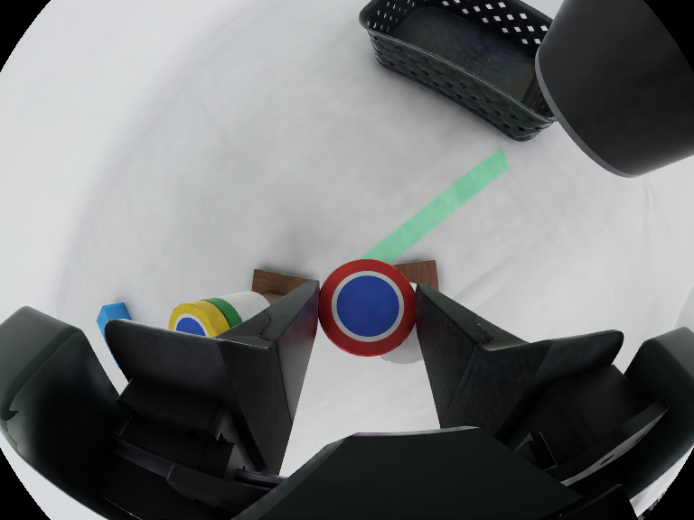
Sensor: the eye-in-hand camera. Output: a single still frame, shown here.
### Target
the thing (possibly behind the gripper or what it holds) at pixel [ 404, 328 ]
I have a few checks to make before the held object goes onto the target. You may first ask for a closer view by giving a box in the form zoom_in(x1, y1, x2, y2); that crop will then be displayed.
zoom_in(260, 150, 540, 430)
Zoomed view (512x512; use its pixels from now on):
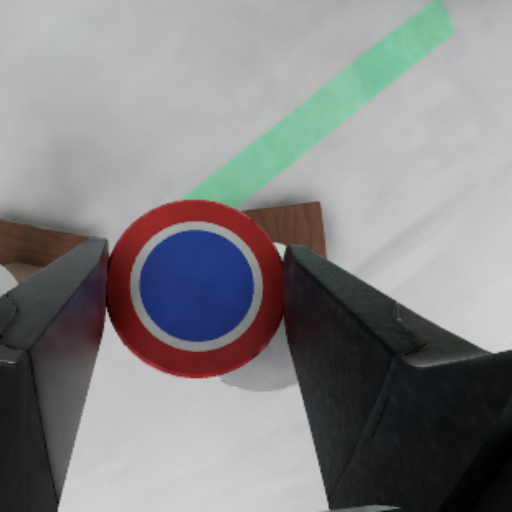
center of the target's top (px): x=263, y=327
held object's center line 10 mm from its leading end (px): x=196, y=287
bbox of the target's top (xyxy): [191, 255, 335, 394]
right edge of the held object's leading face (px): x=274, y=301
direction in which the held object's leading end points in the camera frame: [-0.01, 0.38, 0.93]
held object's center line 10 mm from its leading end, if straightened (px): x=186, y=305
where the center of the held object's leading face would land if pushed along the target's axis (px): x=200, y=284
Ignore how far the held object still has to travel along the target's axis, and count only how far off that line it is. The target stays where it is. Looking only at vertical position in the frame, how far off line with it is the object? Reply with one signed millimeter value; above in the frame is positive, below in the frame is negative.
+11.6 mm
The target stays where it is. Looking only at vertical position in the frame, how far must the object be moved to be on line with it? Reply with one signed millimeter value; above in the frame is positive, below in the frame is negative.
-11.6 mm
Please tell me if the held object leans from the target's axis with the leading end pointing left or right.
left
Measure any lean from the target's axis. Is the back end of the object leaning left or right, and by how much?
Right, 11°
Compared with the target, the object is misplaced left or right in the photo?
Left
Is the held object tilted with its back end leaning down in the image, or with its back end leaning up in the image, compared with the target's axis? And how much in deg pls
up, 23 degrees
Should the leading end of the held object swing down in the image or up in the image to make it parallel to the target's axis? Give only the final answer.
up
